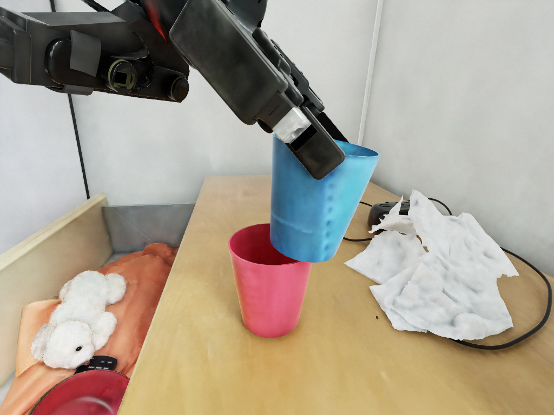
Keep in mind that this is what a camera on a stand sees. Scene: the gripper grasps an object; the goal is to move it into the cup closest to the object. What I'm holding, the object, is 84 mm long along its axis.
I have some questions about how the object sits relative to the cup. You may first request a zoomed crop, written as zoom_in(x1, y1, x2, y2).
zoom_in(200, 120, 470, 390)
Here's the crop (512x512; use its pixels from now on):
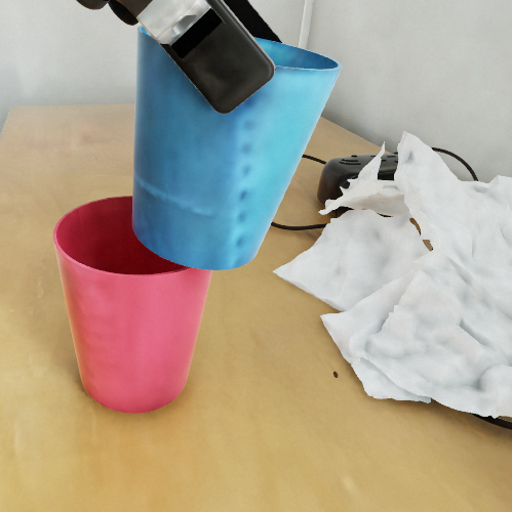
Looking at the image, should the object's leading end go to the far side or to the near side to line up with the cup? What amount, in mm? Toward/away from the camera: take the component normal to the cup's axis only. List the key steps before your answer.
Bottom at (194, 233), cup at (136, 229)
Gap along the axis ≈ 4.2 mm
Pushed straight in, it lands at (194, 241)
Its miss has a component of 8.9 px to the near side
Scale that way ≈ 1.07 px/mm
Offset = 8.9 / 1.07 = 8.3 mm
Answer: 8.3 mm to the far side
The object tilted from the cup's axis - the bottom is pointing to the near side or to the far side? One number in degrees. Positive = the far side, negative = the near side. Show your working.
Bottom at (194, 233)
50 mm back along its center line: (218, 127)
If it were straight, that would be at (201, 124)
The difference has a component of 0.8 px to the near side
At about 0.71 px/mm, that's 0.8 / 0.71 = 1.1 mm
Its top leans asin(1.1 / 50) = 1° that way, so its bottom points to the far side
Answer: +1
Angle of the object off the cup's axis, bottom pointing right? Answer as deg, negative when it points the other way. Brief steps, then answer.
Bottom at (194, 233)
50 mm back along its center line: (218, 127)
If it were straight, that would be at (201, 124)
The difference has a component of 16.7 px right
At about 2.47 px/mm, that's 16.7 / 2.47 = 6.8 mm
Its top leans asin(6.8 / 50) = 8° that way, so its bottom points left
Answer: -8
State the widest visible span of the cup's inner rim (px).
159
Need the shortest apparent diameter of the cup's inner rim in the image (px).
78
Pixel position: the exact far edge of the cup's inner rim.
(141, 196)
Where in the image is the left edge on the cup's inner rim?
(57, 226)
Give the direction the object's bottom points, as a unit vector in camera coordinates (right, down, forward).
[-0.16, 0.91, 0.38]
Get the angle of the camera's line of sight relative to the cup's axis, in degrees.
61
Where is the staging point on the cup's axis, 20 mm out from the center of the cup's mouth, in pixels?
(137, 190)
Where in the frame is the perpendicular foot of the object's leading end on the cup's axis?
(136, 221)
